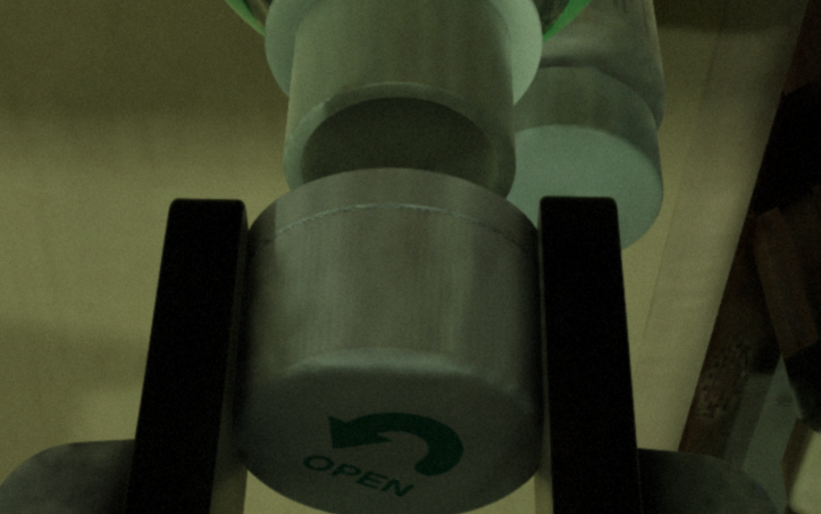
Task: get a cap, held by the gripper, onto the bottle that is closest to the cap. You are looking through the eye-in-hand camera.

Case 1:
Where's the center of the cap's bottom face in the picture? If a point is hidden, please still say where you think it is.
(394, 265)

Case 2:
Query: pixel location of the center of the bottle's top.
(399, 169)

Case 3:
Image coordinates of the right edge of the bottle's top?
(516, 173)

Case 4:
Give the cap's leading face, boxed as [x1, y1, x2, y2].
[242, 166, 547, 350]

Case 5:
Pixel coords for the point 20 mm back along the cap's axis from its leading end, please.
(389, 440)

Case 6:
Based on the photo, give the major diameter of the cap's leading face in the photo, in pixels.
306 px

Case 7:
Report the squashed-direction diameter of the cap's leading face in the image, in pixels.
184 px

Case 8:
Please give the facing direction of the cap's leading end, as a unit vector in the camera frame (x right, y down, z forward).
[0.04, -0.73, 0.68]

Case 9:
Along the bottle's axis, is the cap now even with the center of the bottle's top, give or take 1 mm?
No

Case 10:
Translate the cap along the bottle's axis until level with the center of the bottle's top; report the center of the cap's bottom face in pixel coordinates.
(397, 158)

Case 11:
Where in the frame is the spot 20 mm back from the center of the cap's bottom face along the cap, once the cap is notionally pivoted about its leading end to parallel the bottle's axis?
(389, 431)

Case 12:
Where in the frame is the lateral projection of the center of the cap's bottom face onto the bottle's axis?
(395, 276)

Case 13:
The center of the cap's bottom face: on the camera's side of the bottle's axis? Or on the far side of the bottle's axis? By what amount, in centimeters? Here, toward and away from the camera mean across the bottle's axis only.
Camera's side, 0.17 cm

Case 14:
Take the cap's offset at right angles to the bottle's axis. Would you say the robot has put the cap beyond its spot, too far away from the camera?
No

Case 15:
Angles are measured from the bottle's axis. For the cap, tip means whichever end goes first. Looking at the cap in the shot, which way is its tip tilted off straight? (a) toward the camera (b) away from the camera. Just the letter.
a

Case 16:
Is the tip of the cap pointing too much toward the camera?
Yes
